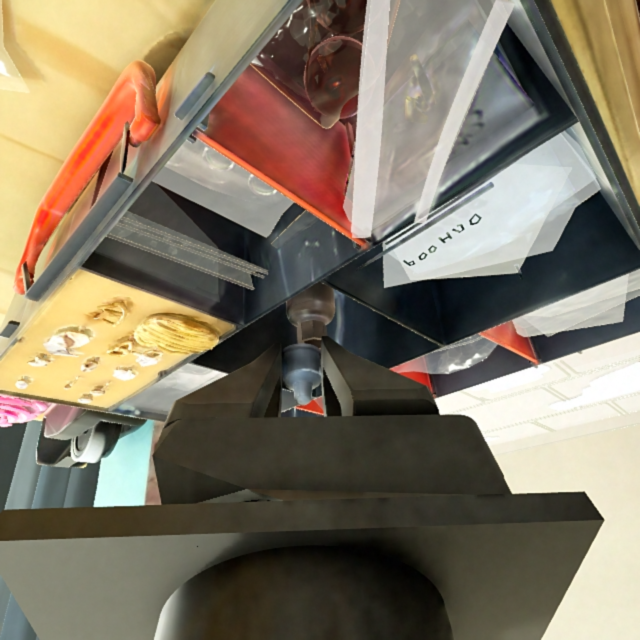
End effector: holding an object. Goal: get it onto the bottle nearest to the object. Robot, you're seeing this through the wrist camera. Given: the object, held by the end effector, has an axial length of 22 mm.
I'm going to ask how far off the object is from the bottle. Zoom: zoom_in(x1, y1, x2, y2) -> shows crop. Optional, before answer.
zoom_in(230, 320, 360, 450)
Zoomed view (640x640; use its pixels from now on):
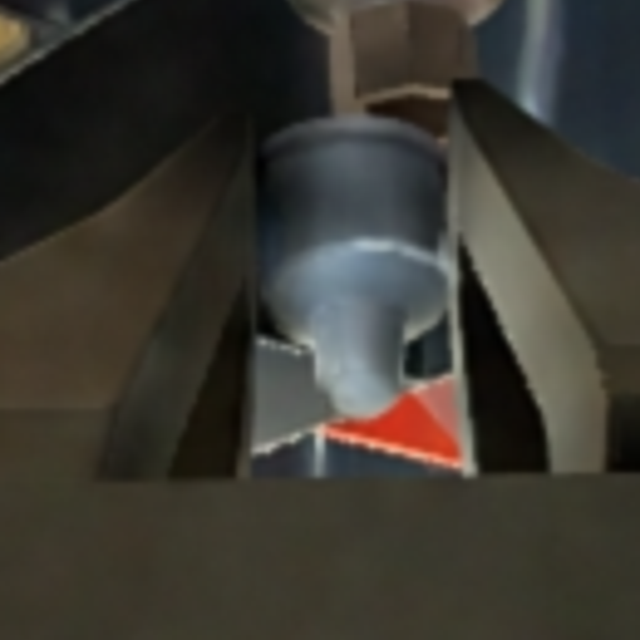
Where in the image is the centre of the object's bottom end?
(347, 171)
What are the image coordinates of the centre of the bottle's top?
(408, 120)
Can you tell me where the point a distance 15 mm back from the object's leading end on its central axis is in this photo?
(356, 327)
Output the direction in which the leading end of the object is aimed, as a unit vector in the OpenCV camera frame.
[-0.07, -0.77, 0.63]
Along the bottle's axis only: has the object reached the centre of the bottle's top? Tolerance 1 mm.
No
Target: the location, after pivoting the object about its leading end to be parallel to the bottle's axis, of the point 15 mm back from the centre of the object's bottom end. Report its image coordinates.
(357, 341)
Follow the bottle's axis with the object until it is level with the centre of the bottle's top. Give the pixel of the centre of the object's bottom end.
(344, 108)
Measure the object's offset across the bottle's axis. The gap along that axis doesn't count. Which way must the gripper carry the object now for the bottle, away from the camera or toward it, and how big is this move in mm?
Away from the camera, 3 mm.
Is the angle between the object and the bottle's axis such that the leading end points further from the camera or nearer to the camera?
Further
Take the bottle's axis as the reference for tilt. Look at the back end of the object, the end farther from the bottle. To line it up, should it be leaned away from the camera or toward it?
Away
